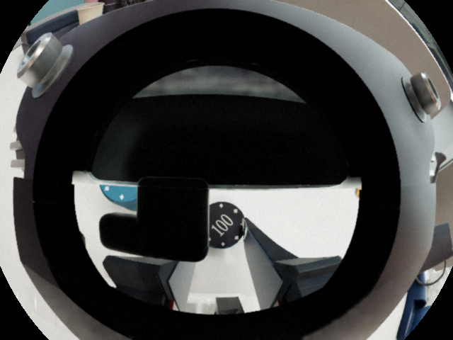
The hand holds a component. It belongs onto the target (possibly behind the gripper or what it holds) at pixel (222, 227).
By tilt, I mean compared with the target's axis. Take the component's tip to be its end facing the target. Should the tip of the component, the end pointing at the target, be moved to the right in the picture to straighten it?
No

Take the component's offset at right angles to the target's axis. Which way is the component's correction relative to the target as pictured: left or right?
Right

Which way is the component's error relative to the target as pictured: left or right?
Left

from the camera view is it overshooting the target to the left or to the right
to the left

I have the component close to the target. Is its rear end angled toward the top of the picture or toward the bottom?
Bottom

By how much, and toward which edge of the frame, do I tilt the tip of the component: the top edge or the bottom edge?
24° toward the bottom edge
